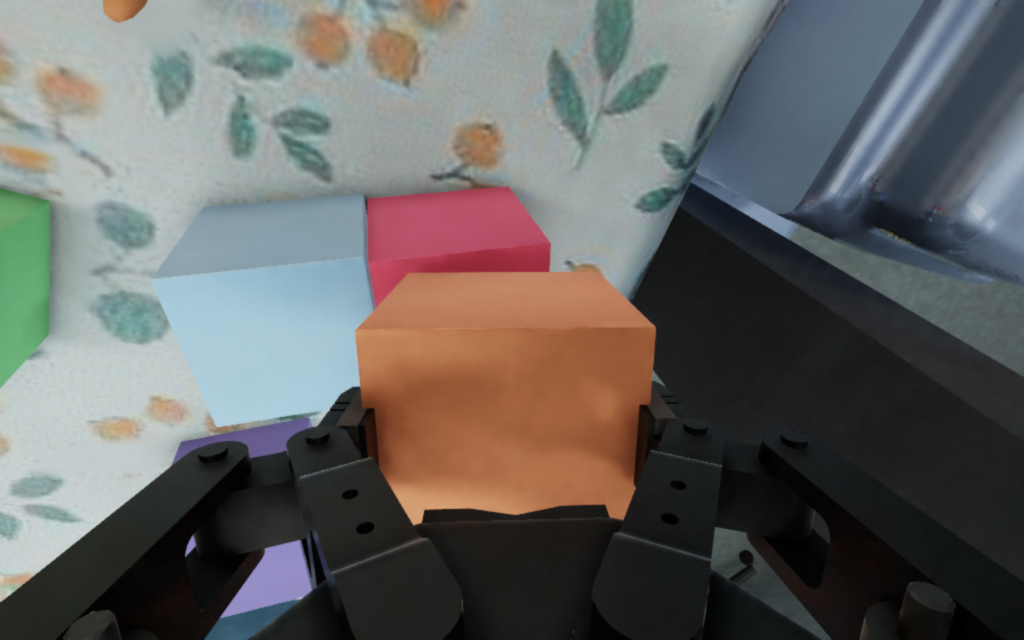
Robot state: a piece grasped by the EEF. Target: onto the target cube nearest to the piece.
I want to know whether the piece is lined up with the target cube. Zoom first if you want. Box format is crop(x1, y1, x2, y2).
crop(270, 180, 730, 640)
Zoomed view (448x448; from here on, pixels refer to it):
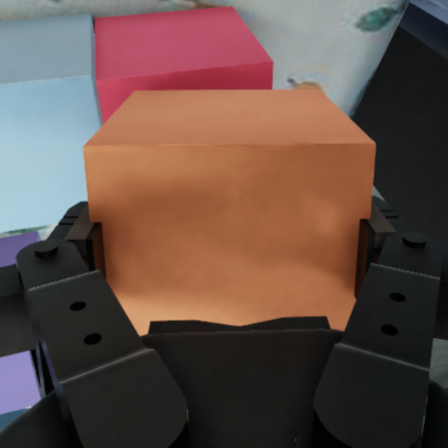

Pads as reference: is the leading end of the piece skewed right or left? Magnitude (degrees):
1° right

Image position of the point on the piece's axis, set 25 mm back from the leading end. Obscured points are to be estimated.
(229, 202)

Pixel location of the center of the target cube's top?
(192, 144)

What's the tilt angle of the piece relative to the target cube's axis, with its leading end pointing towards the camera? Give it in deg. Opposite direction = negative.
-20

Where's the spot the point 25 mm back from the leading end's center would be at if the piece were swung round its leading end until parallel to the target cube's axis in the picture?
(244, 219)

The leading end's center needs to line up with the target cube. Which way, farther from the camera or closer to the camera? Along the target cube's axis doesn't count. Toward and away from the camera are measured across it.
closer

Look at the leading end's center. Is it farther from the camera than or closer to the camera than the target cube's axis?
farther

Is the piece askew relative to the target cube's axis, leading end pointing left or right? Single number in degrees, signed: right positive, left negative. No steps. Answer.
7

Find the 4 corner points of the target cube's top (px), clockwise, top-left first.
(94, 79), (274, 60), (268, 194), (119, 219)

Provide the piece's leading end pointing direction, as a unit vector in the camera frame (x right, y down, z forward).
[-0.03, -0.28, 0.96]

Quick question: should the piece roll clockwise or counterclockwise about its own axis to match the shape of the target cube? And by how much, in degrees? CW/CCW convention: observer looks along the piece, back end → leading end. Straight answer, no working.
2° counterclockwise

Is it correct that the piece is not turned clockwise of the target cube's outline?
No

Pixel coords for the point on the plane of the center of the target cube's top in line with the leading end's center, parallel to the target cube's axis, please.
(215, 143)

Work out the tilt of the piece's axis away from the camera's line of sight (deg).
21

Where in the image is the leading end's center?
(228, 176)
